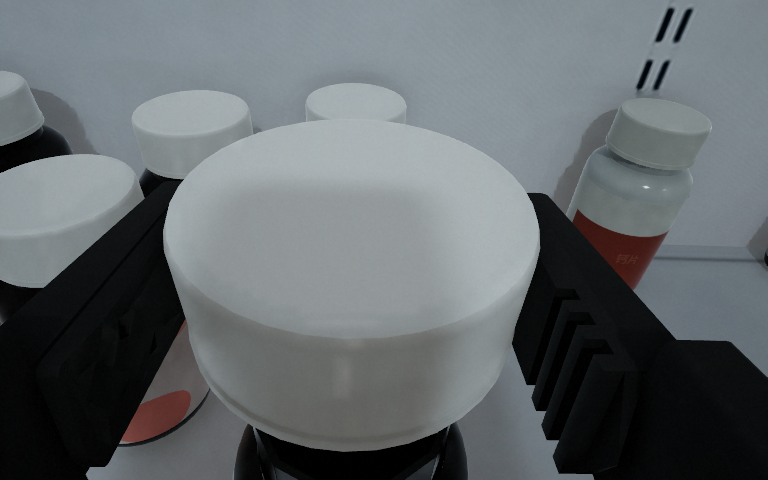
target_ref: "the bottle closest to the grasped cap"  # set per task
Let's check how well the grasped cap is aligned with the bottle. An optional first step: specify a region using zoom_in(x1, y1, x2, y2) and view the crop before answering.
zoom_in(130, 30, 580, 480)
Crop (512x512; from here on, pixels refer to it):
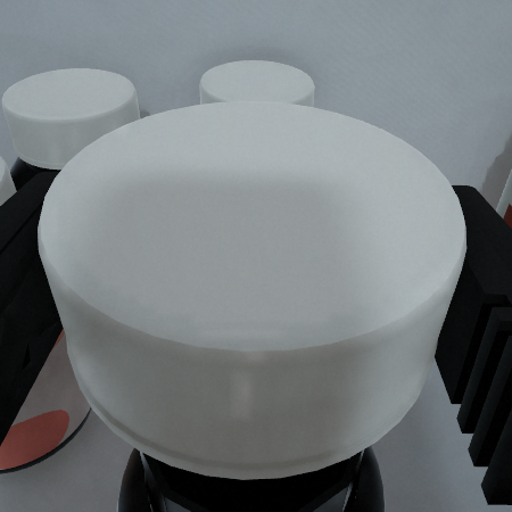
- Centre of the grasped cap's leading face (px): (256, 303)
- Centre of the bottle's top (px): (254, 408)
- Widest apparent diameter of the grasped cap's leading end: 364 px
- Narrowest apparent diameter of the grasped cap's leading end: 276 px
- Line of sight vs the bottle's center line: 32°
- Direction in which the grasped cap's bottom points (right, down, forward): [-0.05, 0.77, 0.64]
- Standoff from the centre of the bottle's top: 32.7 mm
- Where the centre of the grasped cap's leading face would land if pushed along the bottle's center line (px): (254, 432)
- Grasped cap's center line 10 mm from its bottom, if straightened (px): (257, 248)
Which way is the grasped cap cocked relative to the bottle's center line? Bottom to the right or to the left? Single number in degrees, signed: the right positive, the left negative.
0
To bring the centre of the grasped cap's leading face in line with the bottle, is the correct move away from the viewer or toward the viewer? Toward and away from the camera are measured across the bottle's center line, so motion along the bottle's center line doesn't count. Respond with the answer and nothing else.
Away
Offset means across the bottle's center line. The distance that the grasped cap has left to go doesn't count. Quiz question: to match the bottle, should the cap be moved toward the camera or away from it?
Away from it
